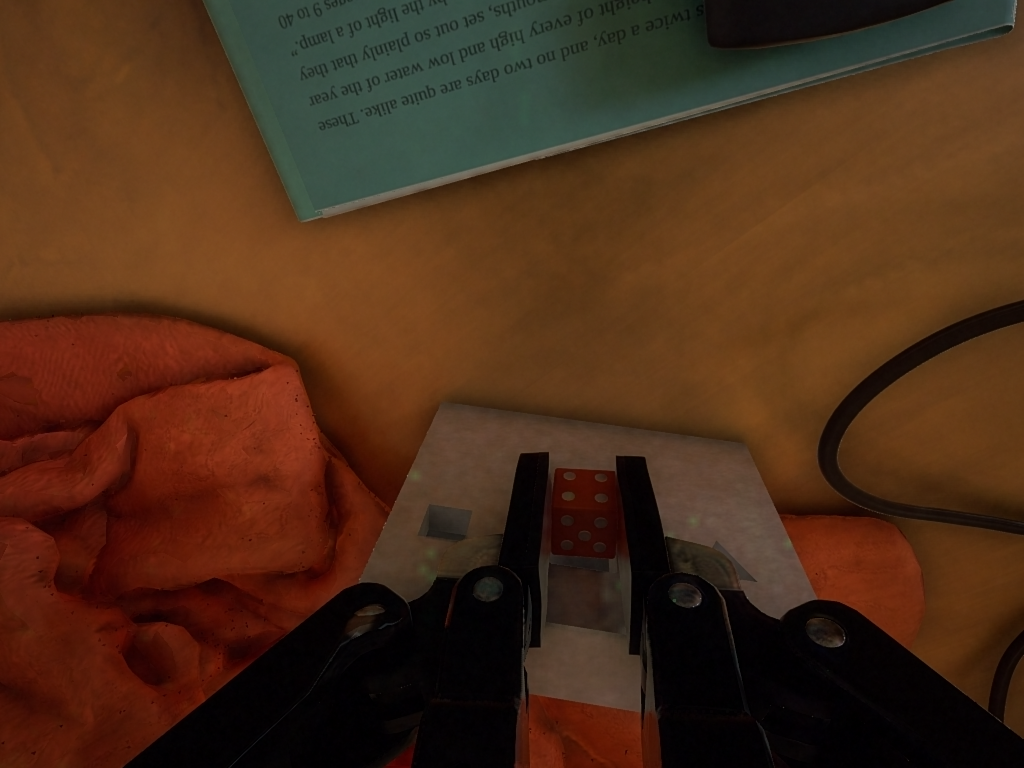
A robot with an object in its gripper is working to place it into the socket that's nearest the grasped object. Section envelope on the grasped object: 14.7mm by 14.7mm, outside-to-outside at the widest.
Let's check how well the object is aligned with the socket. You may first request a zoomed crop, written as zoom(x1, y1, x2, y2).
zoom(490, 480, 650, 640)
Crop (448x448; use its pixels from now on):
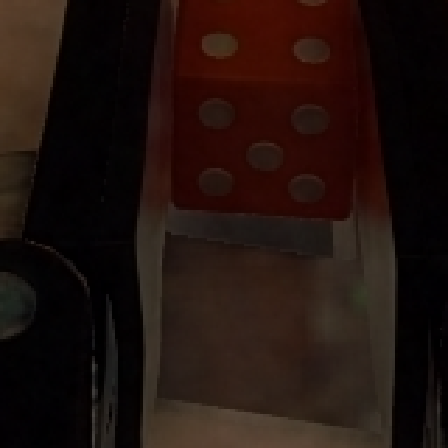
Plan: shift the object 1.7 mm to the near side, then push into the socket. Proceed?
No. That move goes the wrong way. Swing the object's tail end 7.2° right, pivoting on its leading end. Move the object 1.7 mm to the far side. Then push it straight in.
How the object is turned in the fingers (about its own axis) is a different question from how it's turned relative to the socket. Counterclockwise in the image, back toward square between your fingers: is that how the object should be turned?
Yes
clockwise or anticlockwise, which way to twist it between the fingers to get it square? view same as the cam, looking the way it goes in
anticlockwise
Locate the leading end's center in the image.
(261, 156)
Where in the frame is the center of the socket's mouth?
(259, 177)
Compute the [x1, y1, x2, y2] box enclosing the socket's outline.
[162, 100, 357, 262]
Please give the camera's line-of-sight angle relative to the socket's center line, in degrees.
46.8°
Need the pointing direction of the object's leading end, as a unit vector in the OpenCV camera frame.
[0.04, 0.88, 0.47]
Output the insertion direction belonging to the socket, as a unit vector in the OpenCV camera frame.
[-0.09, 0.88, 0.48]
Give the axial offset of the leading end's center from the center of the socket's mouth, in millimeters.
4.0 mm
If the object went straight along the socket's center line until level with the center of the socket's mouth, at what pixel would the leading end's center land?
(255, 189)
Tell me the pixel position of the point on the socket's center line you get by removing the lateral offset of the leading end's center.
(266, 143)
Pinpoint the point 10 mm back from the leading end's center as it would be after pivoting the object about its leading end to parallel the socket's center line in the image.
(280, 66)
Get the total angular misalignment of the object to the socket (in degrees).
7.3°
